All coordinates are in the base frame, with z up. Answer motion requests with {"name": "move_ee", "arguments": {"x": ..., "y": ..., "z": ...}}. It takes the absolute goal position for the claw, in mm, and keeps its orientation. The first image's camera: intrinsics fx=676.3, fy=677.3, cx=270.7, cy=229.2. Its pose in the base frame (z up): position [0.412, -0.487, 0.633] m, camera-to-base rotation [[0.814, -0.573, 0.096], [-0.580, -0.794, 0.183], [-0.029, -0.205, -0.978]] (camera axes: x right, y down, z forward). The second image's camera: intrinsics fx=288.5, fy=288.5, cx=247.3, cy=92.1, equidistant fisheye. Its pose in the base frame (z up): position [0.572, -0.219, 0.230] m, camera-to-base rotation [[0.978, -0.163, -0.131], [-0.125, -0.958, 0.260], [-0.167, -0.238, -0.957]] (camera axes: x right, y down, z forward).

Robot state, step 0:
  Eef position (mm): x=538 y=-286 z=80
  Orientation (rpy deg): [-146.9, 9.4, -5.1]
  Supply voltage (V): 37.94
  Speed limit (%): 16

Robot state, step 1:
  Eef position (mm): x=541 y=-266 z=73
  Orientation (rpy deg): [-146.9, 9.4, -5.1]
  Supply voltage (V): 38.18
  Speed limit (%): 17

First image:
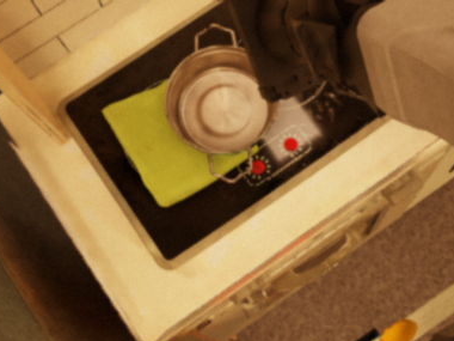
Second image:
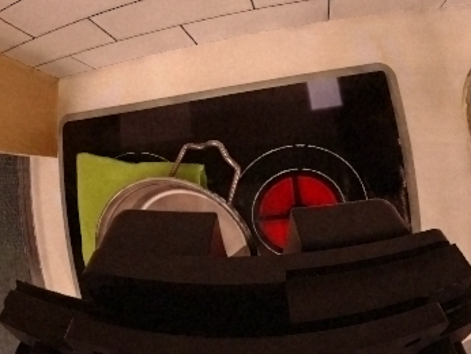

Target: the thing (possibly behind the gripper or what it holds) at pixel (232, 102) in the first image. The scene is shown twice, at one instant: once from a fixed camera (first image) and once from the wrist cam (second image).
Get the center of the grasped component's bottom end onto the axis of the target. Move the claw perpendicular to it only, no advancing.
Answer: {"name": "move_ee", "arguments": {"x": 554, "y": -257, "z": 73}}
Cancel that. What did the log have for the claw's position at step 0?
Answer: x=538 y=-286 z=80
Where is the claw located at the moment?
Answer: x=541 y=-266 z=73
